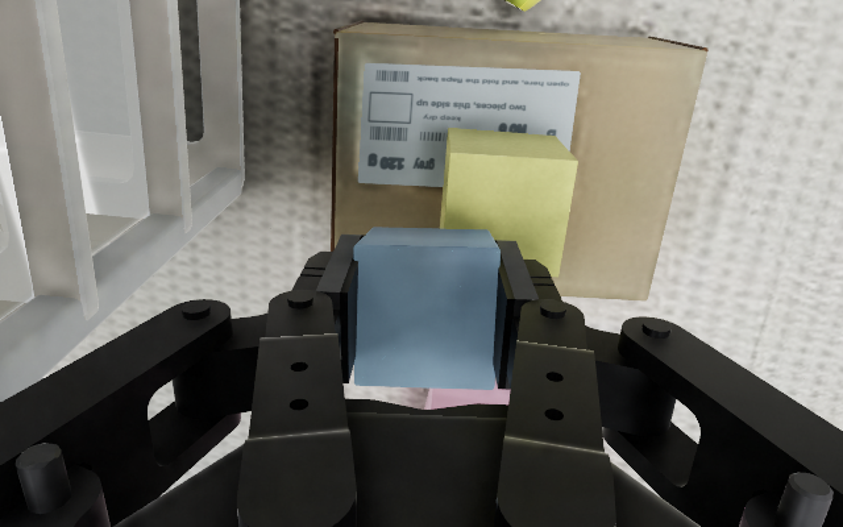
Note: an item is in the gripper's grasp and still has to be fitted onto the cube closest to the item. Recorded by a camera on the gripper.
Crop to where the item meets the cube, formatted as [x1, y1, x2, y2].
[250, 30, 740, 520]
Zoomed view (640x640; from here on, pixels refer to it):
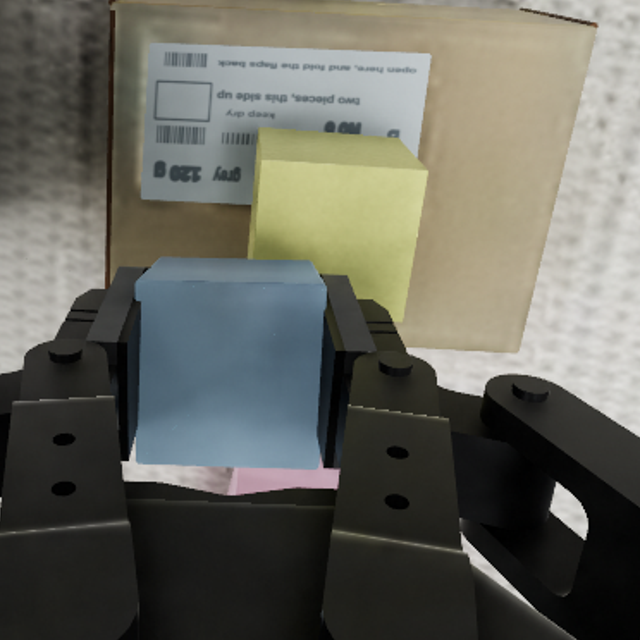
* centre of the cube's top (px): (334, 243)
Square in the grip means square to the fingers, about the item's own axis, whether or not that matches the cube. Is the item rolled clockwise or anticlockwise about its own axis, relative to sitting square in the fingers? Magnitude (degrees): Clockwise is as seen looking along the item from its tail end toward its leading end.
1° anticlockwise
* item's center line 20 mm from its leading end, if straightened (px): (230, 378)
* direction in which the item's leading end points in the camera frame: [0.04, -0.17, 0.98]
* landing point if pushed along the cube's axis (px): (234, 324)
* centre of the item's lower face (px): (233, 334)
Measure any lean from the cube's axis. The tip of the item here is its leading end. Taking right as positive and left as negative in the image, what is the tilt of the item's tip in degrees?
-2°
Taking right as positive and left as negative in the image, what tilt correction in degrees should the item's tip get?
2°
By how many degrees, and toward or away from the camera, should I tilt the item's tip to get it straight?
13 degrees, toward the camera.
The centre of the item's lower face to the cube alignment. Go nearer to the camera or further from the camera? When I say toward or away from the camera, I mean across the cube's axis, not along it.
nearer
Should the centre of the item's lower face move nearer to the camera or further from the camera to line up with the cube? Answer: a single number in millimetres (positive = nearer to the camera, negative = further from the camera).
17.7
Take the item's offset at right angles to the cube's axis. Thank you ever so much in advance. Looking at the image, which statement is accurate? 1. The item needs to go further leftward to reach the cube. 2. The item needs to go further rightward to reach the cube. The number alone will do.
2
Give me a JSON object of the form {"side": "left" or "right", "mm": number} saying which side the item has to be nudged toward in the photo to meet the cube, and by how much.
{"side": "right", "mm": 23.2}
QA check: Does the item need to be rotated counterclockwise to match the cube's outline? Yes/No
No
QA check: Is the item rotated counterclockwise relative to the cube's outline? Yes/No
Yes
